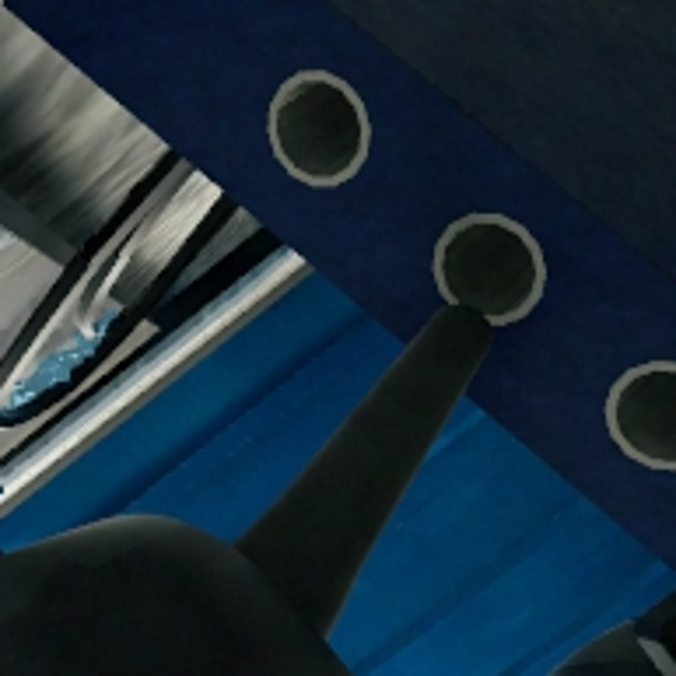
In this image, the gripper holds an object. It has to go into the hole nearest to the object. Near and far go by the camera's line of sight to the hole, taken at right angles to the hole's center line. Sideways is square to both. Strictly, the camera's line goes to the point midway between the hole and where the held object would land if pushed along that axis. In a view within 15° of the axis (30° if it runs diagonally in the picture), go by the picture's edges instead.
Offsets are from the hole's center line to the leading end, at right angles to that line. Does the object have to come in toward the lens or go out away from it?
in

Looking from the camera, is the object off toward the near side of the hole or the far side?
Far side
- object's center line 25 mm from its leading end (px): [380, 446]

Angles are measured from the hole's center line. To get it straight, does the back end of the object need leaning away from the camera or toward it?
Away from the camera

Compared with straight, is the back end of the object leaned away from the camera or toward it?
Toward the camera
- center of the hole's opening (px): [487, 270]

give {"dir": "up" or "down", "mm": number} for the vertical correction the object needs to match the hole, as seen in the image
{"dir": "up", "mm": 3.3}
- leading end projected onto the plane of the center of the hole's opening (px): [472, 321]
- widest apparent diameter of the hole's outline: 98 px
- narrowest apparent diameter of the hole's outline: 89 px
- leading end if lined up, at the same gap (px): [475, 281]
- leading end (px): [460, 332]
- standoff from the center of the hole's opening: 3.2 mm
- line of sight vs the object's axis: 34 deg

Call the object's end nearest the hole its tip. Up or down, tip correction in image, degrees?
Down 7°

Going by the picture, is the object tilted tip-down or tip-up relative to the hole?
tip-up
